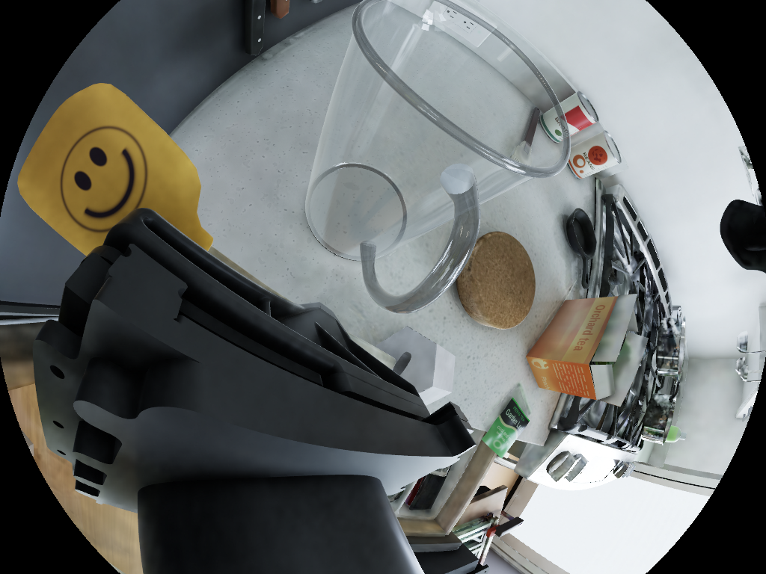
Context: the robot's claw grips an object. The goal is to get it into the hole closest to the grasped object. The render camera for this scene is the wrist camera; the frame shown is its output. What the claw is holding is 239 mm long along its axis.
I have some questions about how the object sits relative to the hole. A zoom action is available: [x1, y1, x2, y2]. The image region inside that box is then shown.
[340, 340, 440, 440]
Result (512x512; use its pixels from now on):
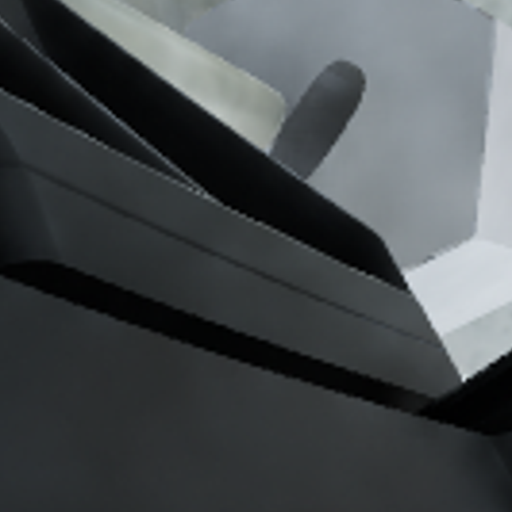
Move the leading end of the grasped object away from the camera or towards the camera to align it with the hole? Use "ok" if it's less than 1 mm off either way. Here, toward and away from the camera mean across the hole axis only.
Towards
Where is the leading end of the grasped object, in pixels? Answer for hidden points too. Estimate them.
[252, 147]
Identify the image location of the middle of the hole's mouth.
[316, 123]
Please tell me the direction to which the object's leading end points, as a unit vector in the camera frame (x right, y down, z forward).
[0.50, 0.49, 0.71]
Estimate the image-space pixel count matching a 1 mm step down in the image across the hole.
6.6
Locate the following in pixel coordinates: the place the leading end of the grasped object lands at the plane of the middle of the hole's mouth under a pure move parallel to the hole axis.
[286, 159]
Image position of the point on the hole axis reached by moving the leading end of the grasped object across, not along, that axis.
[282, 109]
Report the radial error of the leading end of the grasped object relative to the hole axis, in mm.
7.1 mm
